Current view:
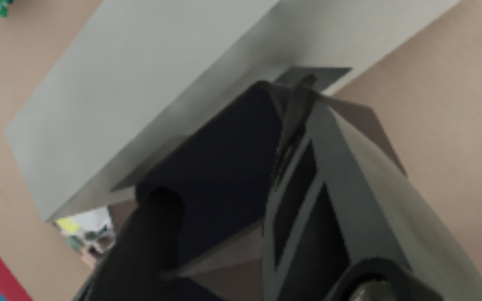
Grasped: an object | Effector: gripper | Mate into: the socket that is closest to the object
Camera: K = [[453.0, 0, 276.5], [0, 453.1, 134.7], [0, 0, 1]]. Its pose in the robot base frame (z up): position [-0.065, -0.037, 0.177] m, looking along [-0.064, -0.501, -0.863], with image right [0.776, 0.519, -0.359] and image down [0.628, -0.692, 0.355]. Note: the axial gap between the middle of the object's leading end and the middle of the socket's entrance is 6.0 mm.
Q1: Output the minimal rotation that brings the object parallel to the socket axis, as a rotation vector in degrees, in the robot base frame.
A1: [3, 11, 0]

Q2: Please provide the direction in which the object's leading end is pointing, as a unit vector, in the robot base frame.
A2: [-0.85, 0.23, -0.48]

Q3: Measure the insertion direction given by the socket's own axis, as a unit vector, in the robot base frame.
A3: [-0.92, 0.24, -0.29]

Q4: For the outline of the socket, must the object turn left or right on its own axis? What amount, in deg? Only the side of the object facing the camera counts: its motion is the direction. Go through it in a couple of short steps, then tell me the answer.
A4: Across its leading end, its midline runs from (199, 181) to (323, 90)
Matched to the socket, that would run from (199, 181) to (323, 90)
So it's rolled about 0°
So: 0°

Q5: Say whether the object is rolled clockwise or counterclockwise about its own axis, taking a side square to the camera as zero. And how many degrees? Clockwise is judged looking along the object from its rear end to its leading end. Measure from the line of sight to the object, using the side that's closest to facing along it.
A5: Counterclockwise, 36°

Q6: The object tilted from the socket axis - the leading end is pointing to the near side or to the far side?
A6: Far side

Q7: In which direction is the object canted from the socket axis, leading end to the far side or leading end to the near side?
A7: Far side

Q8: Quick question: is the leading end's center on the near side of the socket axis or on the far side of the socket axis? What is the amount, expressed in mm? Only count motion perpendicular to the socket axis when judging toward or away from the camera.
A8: Hard to tell from this view: somewhere between 5.0 mm to the near side and 6.0 mm to the far side. I'd look again from closer, or from another side.

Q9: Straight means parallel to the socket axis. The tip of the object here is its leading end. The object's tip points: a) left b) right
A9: b

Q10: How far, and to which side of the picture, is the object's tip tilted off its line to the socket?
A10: 7° to the right
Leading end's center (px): (254, 140)
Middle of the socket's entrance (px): (238, 126)
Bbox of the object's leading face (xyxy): [132, 75, 366, 183]
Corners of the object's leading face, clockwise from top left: (132, 183), (262, 75), (366, 101), (250, 180)
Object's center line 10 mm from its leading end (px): (267, 171)
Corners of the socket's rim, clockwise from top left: (106, 193), (253, 65), (354, 67), (229, 160)
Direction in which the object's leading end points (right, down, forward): [-0.37, -0.86, 0.35]
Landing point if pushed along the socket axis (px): (245, 123)
